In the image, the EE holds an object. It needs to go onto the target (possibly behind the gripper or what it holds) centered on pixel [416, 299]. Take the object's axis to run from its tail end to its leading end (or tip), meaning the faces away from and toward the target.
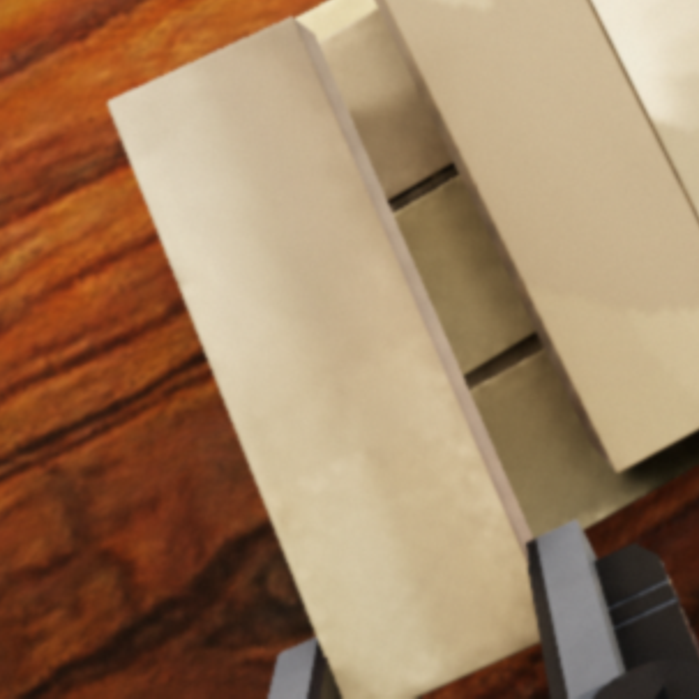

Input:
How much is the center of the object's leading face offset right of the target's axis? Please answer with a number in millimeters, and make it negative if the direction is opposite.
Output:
-11.3
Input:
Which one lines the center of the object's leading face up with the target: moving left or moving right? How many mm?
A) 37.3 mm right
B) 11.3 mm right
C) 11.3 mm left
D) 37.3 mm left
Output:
B
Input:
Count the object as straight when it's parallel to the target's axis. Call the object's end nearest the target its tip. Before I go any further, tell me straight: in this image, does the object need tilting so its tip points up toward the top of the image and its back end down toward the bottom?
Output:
Yes
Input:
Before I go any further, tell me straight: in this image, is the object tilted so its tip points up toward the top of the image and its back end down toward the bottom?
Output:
No
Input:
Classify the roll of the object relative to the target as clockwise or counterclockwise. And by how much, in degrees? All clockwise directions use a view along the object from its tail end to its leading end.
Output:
0°
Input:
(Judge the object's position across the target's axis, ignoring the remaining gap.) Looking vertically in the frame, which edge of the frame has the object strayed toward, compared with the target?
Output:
The bottom edge
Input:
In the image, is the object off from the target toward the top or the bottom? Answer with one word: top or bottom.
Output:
bottom
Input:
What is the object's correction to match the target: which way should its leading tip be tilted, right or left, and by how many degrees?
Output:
Left, 11 degrees
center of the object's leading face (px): (340, 342)
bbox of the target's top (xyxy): [296, 177, 535, 423]
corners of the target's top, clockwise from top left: (296, 253), (462, 177), (535, 345), (369, 423)
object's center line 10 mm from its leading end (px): (327, 350)
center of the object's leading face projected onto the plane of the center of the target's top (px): (335, 315)
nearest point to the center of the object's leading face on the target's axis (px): (431, 324)
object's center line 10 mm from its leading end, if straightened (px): (343, 357)
